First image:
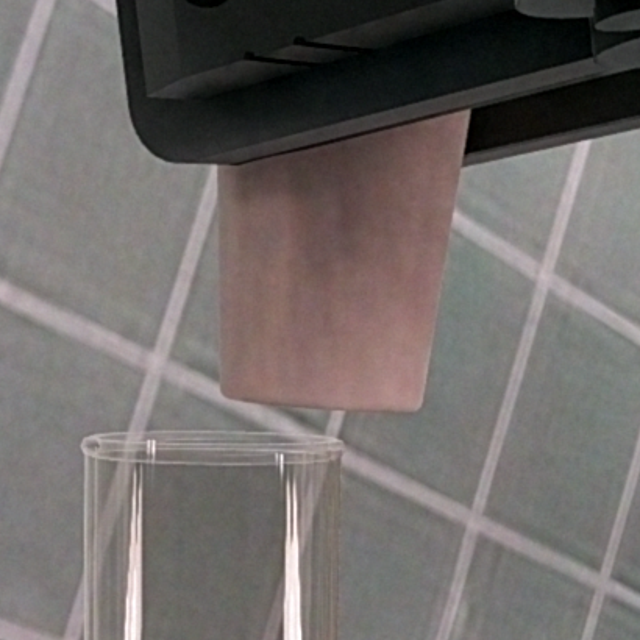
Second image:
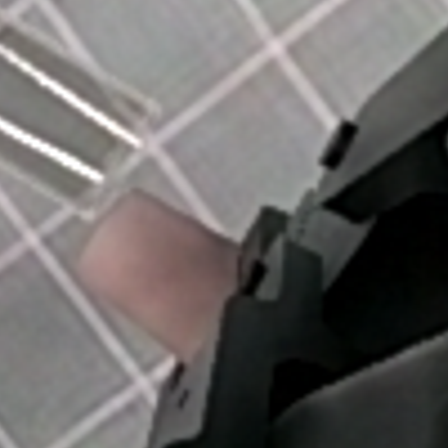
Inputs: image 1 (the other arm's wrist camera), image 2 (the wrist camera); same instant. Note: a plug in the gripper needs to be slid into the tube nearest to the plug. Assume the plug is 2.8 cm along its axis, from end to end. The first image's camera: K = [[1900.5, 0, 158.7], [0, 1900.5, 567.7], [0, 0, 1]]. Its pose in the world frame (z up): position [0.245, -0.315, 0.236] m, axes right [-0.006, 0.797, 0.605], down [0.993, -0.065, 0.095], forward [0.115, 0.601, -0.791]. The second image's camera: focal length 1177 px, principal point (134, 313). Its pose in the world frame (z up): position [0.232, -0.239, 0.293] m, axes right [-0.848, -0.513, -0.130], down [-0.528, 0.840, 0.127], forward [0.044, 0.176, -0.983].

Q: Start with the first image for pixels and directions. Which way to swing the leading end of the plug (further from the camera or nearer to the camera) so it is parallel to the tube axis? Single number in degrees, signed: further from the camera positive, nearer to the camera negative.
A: -1
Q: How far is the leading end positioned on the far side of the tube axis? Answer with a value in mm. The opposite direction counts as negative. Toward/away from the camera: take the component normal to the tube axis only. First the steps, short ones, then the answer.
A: The first image: leading end at (319, 404), tube at (213, 438)
The second image: leading end at (104, 230), tube at (125, 163)
Let g be the gap along the axis, d the offset away from the first image's camera, and s the offset to the right in the first image
s ≈ 8.0 mm
In the first image it looks 2.7 mm out along the axis: 1.0 g + 0.05 d = 2.7
In the second image it looks 9.5 mm across the axis (down is positive): 0.59 d + 0.81 s = 9.5
Solving: g = 2.4 mm, d = 5.1 mm
=> 5.1
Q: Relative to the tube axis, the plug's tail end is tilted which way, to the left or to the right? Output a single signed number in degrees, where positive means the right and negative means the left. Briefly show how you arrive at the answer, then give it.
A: Leading end at (319, 404)
10 mm back along its center line: (329, 272)
If it were straight, that would be at (322, 272)
The difference has a component of 7.3 px to the right
At about 13.24 px/mm, that's 7.3 / 13.24 = 0.6 mm
Its tail end leans asin(0.6 / 10) = 3° that way, so its leading end points to the left
=> 3
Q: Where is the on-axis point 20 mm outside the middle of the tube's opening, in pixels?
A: (216, 163)
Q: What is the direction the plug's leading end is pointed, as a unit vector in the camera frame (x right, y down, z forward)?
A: [-0.06, 0.99, 0.14]
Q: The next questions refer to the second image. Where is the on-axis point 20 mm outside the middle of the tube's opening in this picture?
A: (245, 238)
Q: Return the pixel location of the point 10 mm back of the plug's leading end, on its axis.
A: (162, 269)
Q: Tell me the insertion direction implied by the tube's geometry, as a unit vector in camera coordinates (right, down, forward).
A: [-0.85, -0.53, 0.05]
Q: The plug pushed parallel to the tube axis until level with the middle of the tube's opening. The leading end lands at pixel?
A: (89, 221)
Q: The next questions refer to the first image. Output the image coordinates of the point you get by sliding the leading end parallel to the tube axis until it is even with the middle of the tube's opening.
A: (319, 436)
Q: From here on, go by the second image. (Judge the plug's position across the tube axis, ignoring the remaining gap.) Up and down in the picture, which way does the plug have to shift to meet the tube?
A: Up
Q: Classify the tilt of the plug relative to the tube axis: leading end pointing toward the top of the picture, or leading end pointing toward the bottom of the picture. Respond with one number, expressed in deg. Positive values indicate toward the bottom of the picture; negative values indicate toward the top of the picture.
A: -2
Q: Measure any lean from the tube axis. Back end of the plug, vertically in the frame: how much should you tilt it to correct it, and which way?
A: 2°, up
